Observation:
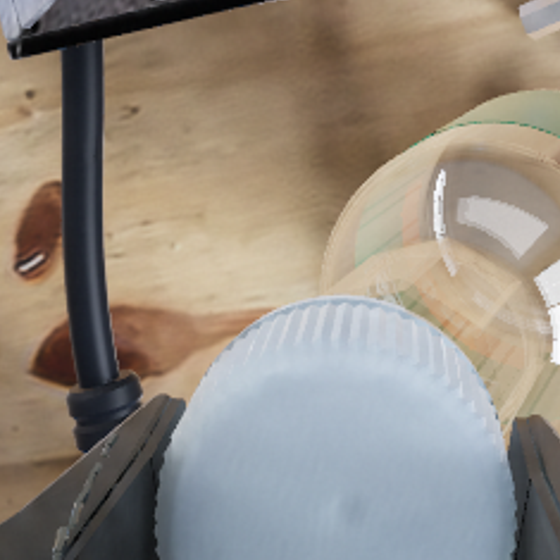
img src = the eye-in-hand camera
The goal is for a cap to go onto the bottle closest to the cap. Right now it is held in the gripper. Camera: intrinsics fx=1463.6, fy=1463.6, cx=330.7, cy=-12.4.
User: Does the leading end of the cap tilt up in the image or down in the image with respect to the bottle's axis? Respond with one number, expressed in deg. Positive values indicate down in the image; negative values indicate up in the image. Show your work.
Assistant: Leading end at (343, 453)
20 mm back along its center line: (334, 515)
If it were straight, that would be at (271, 537)
The difference has a component of 26.5 px up in the image
At about 11.14 px/mm, that's 26.5 / 11.14 = 2.4 mm
Its rear end leans asin(2.4 / 20) = 7° that way, so its leading end points down in the image
Final answer: 7
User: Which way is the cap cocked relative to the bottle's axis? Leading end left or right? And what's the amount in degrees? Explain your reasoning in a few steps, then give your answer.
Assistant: Leading end at (343, 453)
20 mm back along its center line: (334, 515)
If it were straight, that would be at (271, 537)
The difference has a component of 60.4 px right
At about 10.92 px/mm, that's 60.4 / 10.92 = 5.5 mm
Its rear end leans asin(5.5 / 20) = 16° that way, so its leading end points left
Final answer: left, 16 degrees
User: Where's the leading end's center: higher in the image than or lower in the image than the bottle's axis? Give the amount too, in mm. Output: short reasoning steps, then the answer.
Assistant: Leading end at (343, 453), bottle at (390, 395)
Gap along the axis ≈ 16.6 mm
Pushed straight on, it lands at (389, 398)
Its miss has a component of 3.8 px down in the image
Scale that way ≈ 8.8 px/mm
Offset = 3.8 / 8.8 = 0.4 mm
Final answer: lower, 0.4 mm
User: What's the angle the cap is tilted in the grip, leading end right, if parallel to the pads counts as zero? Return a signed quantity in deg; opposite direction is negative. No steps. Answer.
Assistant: -1
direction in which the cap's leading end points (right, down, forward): [0.04, 0.05, 1.00]
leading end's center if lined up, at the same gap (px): (343, 449)
